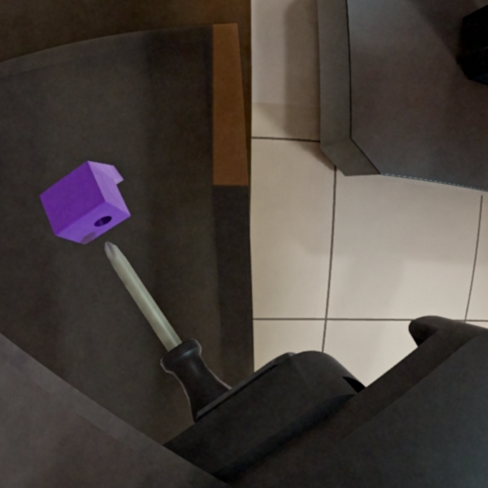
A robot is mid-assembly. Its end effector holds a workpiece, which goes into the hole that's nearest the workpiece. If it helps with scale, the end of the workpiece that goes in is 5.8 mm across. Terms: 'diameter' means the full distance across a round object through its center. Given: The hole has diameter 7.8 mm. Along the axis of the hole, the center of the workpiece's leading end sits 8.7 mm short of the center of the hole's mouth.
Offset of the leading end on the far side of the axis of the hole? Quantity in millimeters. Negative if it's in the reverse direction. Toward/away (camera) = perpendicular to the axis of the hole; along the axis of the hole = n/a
1

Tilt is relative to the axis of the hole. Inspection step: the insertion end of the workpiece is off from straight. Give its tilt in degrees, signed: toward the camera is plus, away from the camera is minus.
-10°

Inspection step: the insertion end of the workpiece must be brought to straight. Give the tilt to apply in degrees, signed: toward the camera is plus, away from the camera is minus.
10°

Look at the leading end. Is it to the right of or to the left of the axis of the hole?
left

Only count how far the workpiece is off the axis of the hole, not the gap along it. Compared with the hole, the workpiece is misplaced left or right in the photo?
Left

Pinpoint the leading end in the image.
[106, 242]

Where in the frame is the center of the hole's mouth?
[103, 221]

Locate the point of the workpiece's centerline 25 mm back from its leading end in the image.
[138, 290]

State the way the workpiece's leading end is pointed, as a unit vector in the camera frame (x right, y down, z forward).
[-0.56, -0.80, 0.20]

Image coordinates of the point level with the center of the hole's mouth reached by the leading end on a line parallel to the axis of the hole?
[98, 224]

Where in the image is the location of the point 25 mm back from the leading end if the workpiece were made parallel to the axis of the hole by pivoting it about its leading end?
[132, 298]
